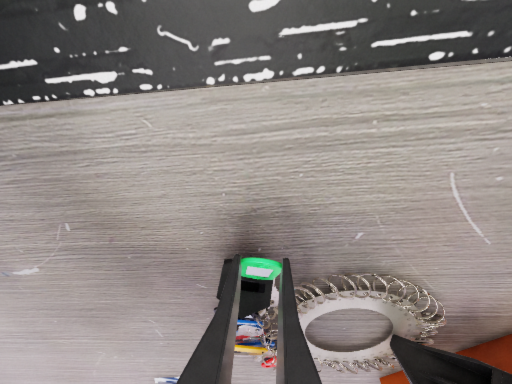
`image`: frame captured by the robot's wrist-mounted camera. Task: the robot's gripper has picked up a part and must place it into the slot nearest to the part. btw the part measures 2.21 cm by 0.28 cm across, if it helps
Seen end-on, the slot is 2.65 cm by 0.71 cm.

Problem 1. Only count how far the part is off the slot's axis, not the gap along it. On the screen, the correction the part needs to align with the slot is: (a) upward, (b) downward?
(b) downward
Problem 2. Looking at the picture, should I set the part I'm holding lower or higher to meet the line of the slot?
lower
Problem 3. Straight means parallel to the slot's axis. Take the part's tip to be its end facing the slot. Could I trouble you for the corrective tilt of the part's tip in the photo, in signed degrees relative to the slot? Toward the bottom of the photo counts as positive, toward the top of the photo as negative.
-7°
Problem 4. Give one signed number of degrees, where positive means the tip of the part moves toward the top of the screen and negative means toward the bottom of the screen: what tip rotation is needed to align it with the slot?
7
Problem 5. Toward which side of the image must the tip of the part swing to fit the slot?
Left
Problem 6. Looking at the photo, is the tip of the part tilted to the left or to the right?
To the right.
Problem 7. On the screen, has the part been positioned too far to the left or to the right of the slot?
It has been positioned too far to the right.
